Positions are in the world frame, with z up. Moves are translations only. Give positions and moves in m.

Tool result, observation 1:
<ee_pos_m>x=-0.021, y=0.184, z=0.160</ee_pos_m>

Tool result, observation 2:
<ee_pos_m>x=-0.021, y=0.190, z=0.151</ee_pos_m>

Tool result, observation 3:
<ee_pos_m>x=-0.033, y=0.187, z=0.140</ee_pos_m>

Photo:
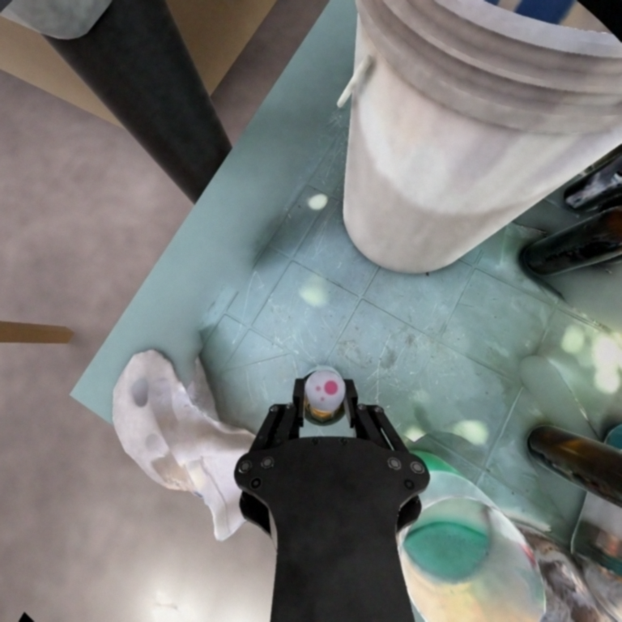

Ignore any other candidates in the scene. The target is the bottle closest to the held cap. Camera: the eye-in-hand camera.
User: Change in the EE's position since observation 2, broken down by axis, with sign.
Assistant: x=-0.012, y=-0.003, z=-0.011
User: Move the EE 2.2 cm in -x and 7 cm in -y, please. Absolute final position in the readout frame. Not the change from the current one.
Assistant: x=-0.055, y=0.117, z=0.140
